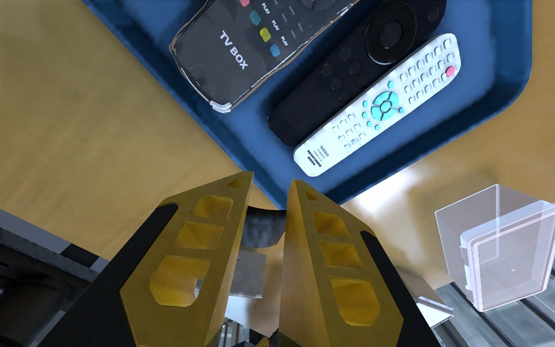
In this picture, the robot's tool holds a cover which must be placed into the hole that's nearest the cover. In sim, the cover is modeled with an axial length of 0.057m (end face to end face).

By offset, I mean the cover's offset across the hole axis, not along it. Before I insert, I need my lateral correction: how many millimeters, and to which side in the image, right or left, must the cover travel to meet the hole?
3.4 mm, left

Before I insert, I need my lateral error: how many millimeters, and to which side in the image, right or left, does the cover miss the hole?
3.4 mm, right

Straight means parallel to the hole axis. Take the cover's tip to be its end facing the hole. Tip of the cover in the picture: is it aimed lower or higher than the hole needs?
lower

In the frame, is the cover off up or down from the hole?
down

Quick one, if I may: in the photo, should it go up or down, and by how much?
Up, 10.1 mm

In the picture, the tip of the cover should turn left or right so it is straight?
left

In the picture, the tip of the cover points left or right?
right

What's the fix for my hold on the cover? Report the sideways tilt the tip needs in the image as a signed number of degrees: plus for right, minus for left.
-9°
